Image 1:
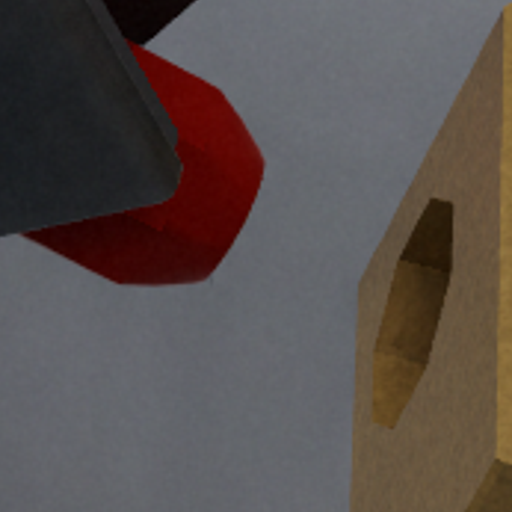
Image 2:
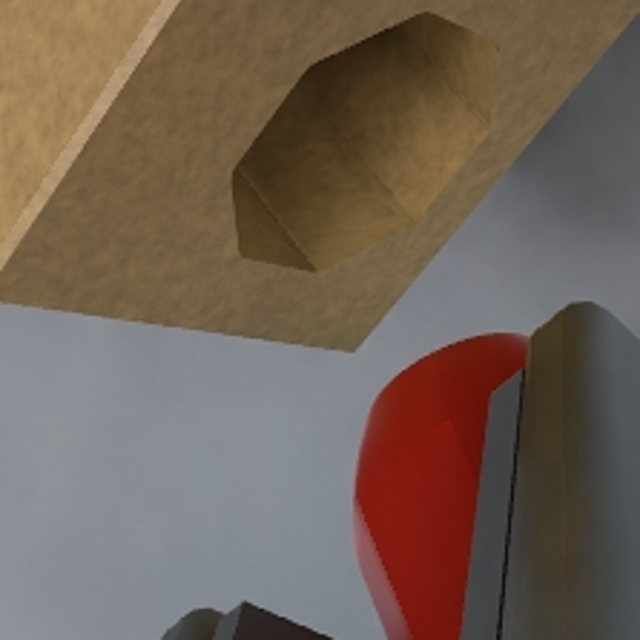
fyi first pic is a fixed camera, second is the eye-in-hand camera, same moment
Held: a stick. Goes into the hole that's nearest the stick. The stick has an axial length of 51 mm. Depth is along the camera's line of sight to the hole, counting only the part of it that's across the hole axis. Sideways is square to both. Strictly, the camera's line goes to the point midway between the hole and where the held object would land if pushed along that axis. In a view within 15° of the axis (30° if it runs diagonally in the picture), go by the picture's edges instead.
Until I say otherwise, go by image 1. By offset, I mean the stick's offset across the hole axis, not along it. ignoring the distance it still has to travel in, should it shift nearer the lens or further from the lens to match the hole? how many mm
nearer the lens, 4.0 mm
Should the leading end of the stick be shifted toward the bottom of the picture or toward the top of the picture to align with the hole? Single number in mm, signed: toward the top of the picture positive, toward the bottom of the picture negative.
-3.3
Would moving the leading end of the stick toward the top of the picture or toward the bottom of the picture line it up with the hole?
Down
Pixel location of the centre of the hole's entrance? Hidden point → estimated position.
[412, 312]
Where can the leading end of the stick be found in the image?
[232, 221]
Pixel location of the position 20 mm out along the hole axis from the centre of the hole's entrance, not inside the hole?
[169, 248]
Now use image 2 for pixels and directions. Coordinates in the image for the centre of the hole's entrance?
[367, 151]
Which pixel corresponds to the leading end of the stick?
[456, 390]
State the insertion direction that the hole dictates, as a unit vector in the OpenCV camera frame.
[-0.52, -0.75, 0.42]
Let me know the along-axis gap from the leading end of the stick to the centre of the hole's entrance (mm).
14.8 mm
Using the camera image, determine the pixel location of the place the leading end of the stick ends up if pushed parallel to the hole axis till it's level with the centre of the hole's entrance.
[321, 218]
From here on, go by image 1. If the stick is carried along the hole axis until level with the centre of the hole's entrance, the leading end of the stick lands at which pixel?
[411, 268]
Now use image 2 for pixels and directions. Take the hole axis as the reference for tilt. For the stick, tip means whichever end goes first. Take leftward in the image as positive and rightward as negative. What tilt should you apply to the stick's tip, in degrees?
12°
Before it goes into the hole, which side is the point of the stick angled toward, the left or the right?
It's angled toward the right.
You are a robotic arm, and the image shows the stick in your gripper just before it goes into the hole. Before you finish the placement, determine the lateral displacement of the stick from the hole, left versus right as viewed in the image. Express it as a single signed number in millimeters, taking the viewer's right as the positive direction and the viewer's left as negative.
-4.7 mm
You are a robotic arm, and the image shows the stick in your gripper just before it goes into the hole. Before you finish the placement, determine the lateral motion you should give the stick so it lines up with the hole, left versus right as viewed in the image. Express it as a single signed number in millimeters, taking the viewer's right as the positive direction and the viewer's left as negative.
+4.7 mm
